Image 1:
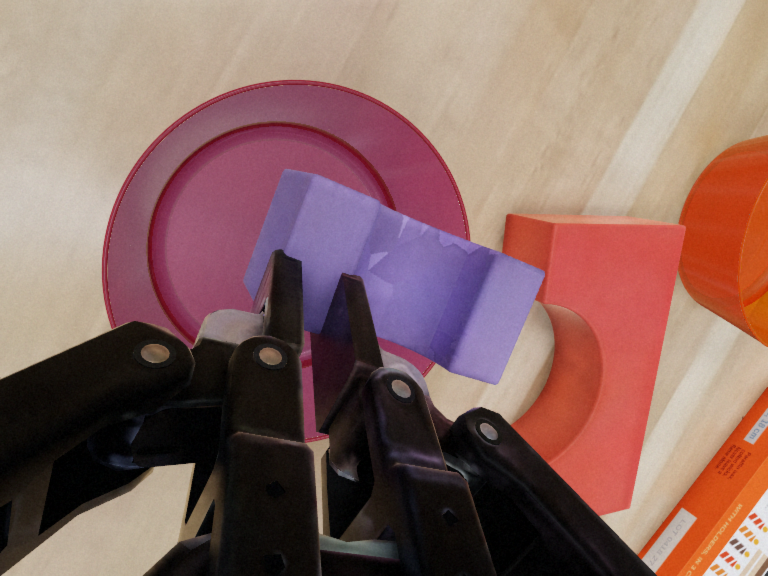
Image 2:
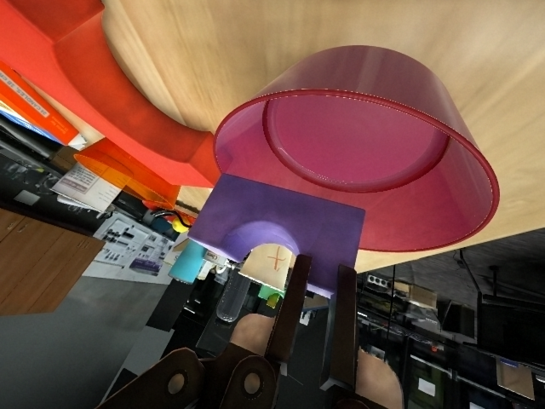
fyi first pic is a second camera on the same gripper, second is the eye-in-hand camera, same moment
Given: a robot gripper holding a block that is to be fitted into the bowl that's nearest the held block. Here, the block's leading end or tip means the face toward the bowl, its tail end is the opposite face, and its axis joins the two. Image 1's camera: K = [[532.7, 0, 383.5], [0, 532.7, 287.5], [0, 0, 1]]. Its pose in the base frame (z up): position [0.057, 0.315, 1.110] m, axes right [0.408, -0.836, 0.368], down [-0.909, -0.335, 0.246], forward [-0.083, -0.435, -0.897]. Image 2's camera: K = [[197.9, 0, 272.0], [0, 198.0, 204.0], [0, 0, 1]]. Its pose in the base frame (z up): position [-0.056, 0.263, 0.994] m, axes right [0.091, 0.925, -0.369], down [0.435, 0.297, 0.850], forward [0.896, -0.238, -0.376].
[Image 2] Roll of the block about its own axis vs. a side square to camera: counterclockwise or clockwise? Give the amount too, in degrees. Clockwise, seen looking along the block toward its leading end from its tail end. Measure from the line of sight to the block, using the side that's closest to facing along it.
Counterclockwise, 12°

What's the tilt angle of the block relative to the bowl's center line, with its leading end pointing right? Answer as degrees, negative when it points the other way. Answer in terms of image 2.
-1

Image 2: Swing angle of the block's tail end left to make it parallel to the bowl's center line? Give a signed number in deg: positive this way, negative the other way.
+1

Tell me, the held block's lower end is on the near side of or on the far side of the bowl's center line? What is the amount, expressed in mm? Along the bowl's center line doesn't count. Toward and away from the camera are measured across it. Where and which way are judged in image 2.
Far side, 12.9 mm
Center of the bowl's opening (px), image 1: [309, 277]
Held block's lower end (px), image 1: [369, 264]
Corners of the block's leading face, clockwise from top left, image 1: [283, 167], [480, 249], [440, 344], [240, 282]
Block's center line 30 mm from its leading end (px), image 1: [405, 285]
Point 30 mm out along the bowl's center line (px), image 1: [336, 302]
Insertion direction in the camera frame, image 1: [-0.37, -0.25, 0.90]
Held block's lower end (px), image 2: [289, 204]
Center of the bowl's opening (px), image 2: [321, 203]
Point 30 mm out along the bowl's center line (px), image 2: [302, 260]
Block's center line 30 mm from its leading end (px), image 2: [270, 254]
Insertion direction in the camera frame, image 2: [0.37, -0.85, 0.38]
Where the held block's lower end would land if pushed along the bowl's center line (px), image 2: [289, 203]
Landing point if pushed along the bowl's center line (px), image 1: [369, 264]
